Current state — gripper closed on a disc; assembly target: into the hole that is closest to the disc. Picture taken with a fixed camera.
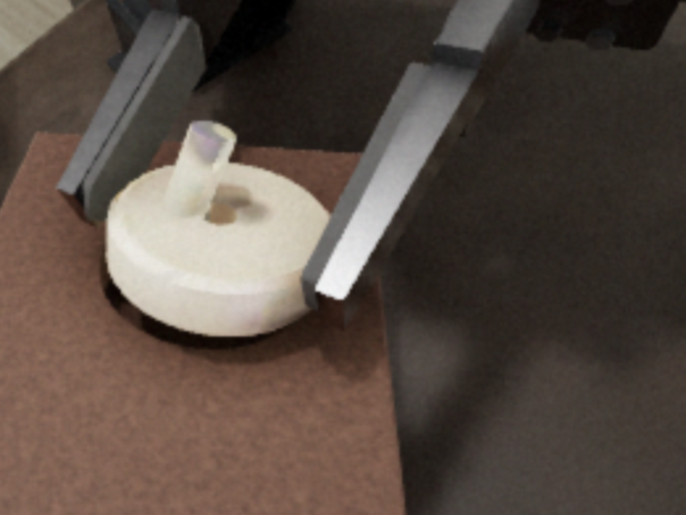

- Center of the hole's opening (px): (201, 267)
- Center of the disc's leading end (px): (212, 265)
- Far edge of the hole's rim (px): (207, 201)
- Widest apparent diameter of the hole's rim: 213 px
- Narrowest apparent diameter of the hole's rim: 147 px
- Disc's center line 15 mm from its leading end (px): (220, 201)
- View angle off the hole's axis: 45 deg
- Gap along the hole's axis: 5 mm
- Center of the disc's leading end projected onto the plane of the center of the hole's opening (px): (210, 283)
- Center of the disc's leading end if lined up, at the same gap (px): (202, 249)
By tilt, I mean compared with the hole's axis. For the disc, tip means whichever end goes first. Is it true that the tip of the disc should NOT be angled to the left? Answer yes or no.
yes
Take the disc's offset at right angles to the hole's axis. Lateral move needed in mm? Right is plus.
-2 mm
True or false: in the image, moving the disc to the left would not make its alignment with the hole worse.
True
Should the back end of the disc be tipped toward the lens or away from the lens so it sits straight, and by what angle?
Toward the lens, 6°
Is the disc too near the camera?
Yes
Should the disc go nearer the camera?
No
